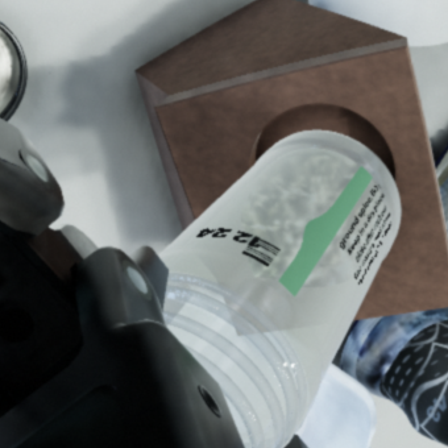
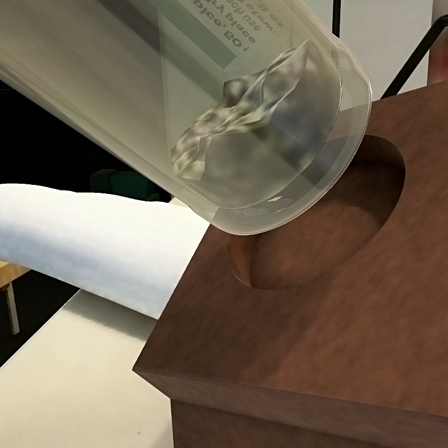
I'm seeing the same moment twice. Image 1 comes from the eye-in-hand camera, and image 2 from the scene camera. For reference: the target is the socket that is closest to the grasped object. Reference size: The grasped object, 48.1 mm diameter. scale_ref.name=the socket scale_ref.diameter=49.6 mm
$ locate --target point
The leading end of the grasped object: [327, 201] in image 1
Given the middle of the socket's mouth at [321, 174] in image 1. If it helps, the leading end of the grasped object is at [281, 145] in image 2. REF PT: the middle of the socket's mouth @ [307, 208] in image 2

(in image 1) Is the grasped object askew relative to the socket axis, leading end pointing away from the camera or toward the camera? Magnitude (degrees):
Toward, 5°
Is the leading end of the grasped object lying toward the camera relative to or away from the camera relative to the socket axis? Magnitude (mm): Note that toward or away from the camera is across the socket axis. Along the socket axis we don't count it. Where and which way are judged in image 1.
Away, 0.6 mm
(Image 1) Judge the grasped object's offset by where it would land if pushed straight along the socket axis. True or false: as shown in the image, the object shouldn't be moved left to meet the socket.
False
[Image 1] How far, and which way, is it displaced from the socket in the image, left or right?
4.2 mm right
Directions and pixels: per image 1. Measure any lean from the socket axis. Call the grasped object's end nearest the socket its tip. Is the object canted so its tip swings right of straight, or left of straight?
Right
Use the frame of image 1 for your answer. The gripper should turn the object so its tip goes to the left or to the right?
So the tip goes to the left.
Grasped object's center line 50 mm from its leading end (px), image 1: [263, 286]
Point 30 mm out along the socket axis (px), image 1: [309, 211]
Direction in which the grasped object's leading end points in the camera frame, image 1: [0.39, -0.52, 0.76]
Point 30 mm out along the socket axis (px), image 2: [237, 121]
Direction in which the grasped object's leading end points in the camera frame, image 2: [0.72, 0.41, 0.57]
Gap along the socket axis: 18.1 mm
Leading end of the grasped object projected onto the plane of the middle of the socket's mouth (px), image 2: [321, 196]
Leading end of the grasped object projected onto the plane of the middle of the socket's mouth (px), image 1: [332, 179]
